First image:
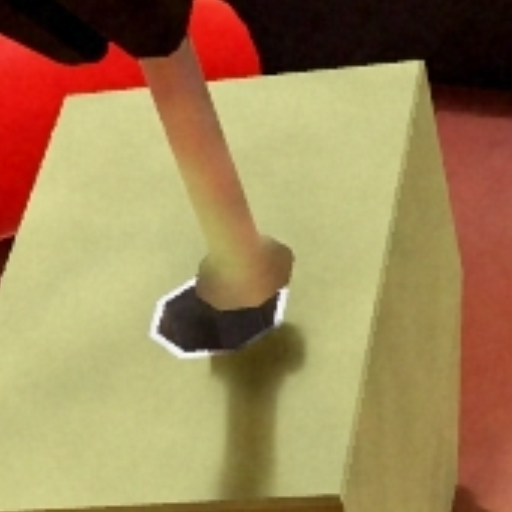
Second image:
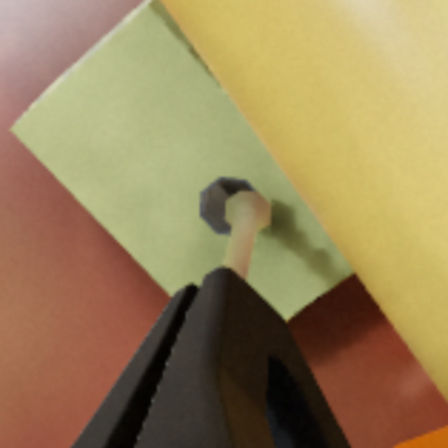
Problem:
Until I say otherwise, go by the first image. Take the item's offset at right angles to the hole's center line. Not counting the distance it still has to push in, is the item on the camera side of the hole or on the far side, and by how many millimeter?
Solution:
On the camera side, 2.2 mm.
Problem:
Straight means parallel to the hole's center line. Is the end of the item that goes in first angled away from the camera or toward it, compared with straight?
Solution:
away
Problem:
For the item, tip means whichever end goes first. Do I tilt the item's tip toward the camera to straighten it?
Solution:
Yes.
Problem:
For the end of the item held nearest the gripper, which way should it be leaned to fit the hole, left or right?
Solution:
right
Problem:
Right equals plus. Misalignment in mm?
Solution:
2.8 mm
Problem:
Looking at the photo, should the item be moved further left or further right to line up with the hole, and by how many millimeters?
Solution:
Further left, 2.8 mm
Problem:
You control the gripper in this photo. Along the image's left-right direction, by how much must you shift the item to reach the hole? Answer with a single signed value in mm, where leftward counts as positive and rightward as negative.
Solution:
+2.8 mm
